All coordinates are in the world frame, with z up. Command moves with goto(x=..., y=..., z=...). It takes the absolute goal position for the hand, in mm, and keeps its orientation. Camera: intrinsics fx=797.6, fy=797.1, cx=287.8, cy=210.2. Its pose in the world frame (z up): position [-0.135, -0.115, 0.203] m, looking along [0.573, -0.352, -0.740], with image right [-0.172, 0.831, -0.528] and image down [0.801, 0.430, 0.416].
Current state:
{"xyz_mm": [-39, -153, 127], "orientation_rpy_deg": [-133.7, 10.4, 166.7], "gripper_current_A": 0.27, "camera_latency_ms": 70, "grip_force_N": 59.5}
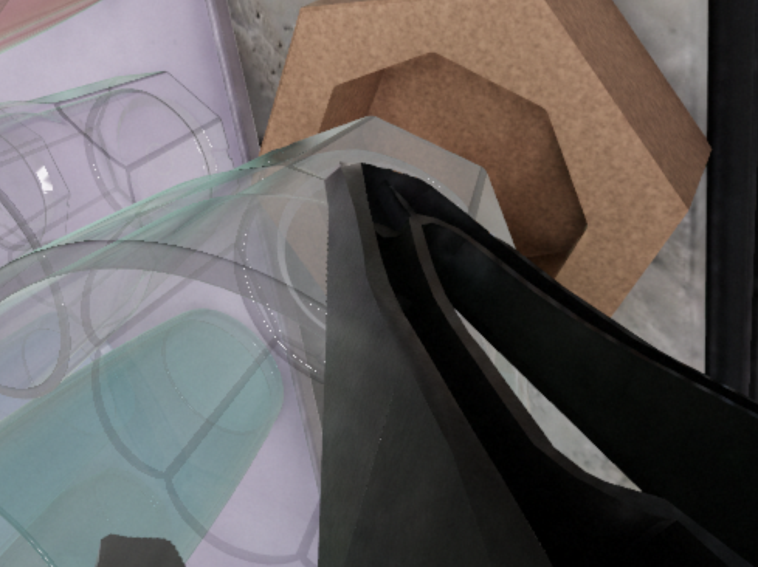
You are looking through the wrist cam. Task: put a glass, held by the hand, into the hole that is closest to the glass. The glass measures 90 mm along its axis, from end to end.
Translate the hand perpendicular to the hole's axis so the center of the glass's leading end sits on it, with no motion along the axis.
goto(x=-42, y=-152, z=127)
